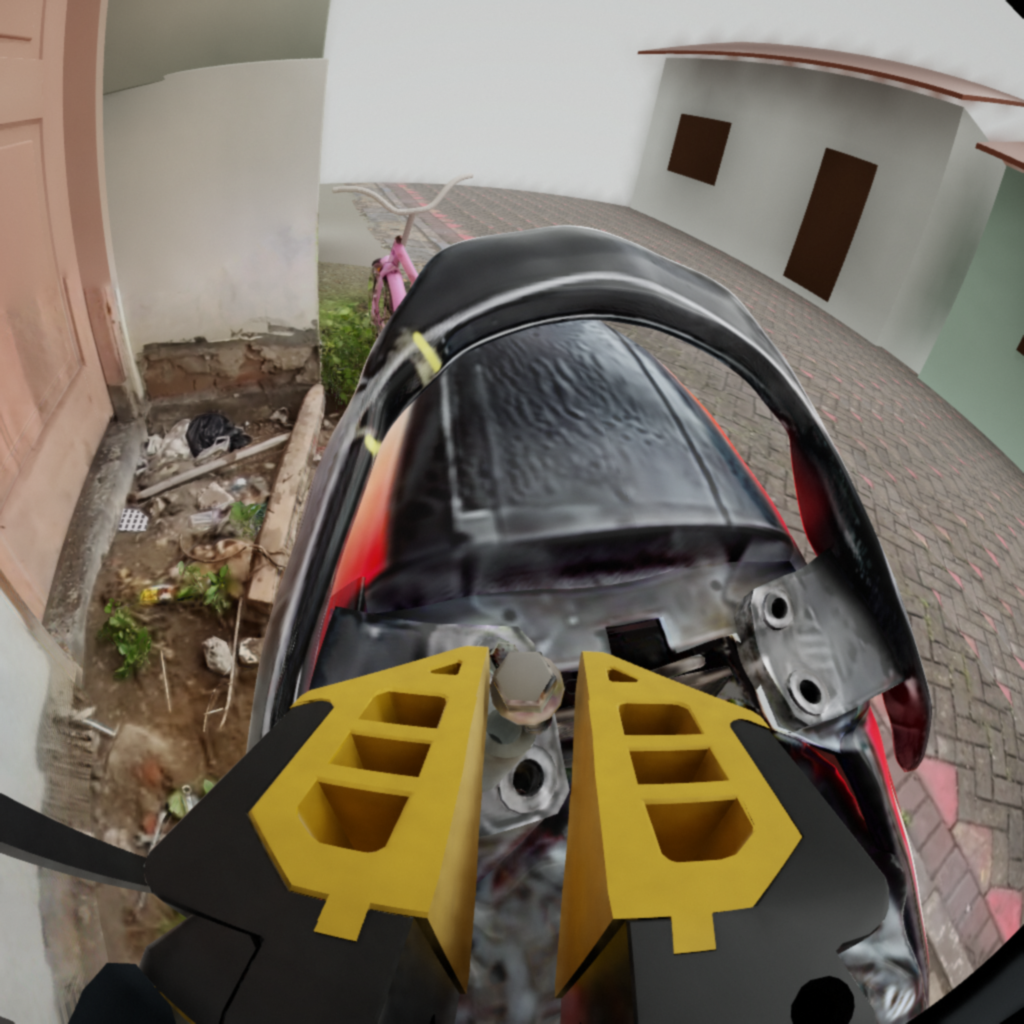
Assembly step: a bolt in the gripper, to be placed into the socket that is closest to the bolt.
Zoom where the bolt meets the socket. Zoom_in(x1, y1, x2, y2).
zoom_in(430, 630, 640, 840)
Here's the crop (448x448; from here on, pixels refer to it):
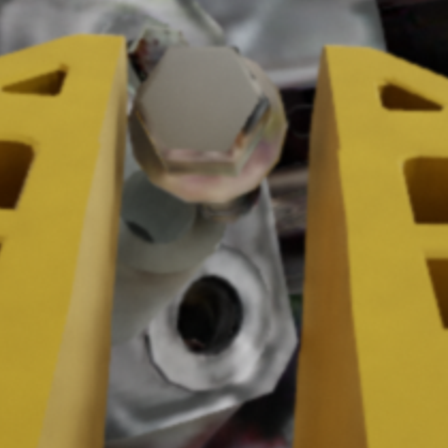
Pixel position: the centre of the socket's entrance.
(157, 205)
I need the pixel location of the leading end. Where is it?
(227, 193)
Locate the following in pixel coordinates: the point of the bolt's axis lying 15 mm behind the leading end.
(215, 150)
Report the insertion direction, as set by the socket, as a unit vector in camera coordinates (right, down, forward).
[-0.24, 0.69, 0.68]
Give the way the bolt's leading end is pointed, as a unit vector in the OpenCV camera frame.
[0.12, 0.63, 0.77]
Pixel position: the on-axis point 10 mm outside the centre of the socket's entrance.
(181, 168)
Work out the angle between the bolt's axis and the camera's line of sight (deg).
16.1°
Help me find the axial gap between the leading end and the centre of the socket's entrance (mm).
1.9 mm
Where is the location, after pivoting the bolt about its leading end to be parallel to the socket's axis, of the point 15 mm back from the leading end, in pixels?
(273, 133)
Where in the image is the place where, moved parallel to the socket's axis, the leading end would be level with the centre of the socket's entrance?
(222, 199)
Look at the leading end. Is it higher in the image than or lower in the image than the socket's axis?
Higher
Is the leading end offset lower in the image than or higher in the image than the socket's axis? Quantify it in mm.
Higher, 1.2 mm
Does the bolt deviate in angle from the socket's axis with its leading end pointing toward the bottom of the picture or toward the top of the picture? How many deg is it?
Up, 6.5°
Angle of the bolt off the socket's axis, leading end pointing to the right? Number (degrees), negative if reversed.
20.7
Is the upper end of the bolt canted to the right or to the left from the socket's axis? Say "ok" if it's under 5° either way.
Left
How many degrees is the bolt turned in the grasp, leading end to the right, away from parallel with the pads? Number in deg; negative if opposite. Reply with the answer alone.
6.2
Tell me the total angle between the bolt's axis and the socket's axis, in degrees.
21.8°
